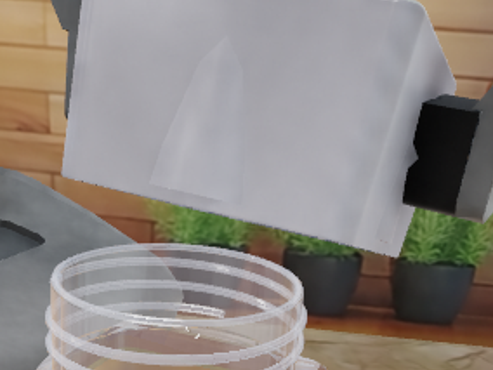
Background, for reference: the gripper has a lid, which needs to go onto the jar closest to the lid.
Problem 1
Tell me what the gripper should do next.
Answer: Swing the lid's tail end 9.5° left and 13.7° toward the camera, pivoting on its bottom. Shift the lid 11.5 mm left and 2.1 mm away from the camera. Then guide it straight on.
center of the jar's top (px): (178, 277)
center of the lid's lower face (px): (243, 220)
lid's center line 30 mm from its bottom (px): (283, 50)
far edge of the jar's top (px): (183, 243)
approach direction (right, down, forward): [-0.06, 0.90, 0.44]
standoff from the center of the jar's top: 12.1 mm
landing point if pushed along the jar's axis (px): (238, 284)
